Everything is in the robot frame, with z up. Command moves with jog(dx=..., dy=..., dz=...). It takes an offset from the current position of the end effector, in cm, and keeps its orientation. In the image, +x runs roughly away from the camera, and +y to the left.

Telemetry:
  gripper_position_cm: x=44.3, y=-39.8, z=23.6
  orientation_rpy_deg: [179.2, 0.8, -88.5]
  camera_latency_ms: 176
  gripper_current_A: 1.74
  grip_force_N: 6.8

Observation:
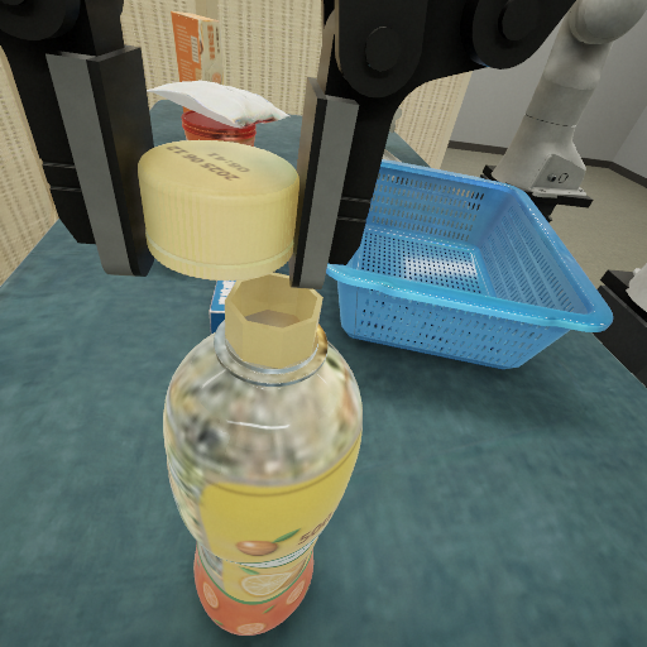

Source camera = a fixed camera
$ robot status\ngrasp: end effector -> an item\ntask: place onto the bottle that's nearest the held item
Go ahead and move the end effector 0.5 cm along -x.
jog(dx=-0.5, dy=0.0, dz=0.0)
